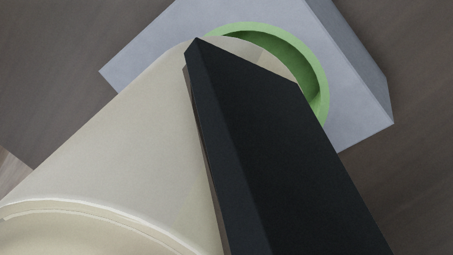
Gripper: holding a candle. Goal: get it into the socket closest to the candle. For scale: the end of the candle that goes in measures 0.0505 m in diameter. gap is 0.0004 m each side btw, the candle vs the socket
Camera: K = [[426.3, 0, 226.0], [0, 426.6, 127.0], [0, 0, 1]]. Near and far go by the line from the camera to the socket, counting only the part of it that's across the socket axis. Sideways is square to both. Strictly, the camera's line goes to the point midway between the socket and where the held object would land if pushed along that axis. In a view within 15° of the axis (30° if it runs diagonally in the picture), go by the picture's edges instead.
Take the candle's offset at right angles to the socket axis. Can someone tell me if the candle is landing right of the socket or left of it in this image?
It's landing left of it.
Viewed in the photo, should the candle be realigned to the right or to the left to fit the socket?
Right
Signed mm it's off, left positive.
4.9 mm
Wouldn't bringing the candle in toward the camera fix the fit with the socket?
No
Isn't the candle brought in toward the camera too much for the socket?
Yes
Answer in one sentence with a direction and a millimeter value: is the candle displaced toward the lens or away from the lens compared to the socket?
It is displaced 8.4 mm toward the lens.
